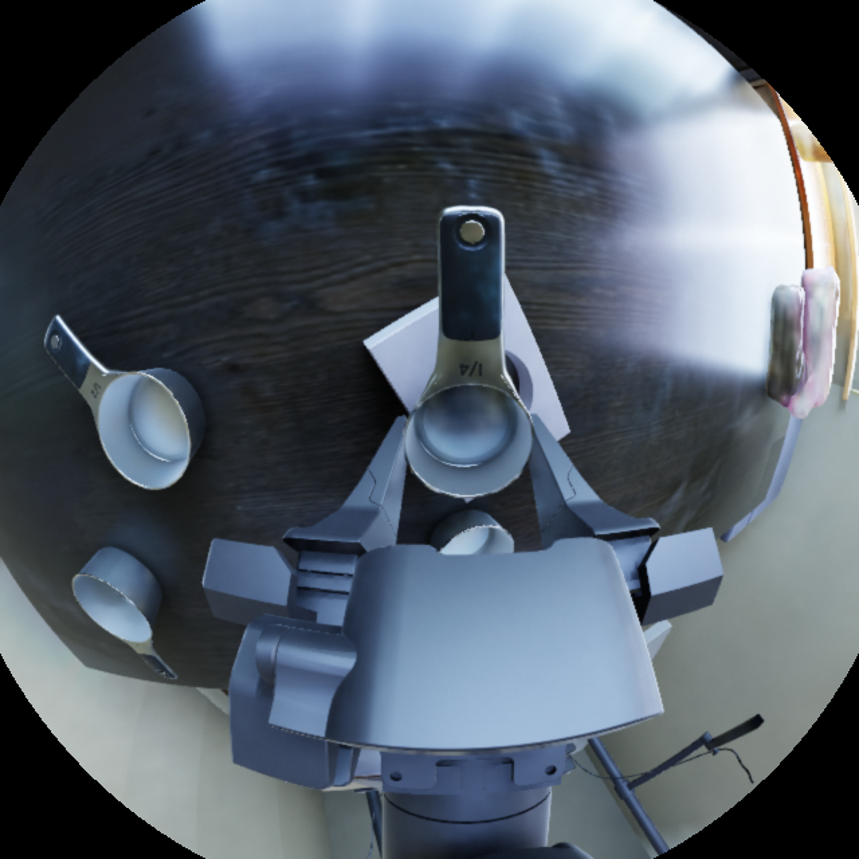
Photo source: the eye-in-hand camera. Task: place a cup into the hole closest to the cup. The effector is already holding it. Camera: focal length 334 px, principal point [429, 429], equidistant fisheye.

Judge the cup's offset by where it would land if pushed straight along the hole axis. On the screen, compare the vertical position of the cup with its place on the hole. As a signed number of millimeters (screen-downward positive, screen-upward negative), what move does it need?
-7.0 mm
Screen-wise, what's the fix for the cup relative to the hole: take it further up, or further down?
Take it further up on the screen.
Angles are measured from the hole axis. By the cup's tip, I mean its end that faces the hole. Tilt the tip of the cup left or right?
Left
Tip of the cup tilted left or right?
Right
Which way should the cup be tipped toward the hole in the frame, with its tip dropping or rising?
dropping
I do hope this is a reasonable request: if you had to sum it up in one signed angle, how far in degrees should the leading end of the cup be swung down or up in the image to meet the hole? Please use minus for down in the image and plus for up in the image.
-6°
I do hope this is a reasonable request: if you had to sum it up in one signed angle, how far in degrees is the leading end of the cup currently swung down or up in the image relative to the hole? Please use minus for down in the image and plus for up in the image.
+6°
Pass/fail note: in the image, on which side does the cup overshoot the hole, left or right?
Left
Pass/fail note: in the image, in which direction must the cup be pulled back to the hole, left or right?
Right
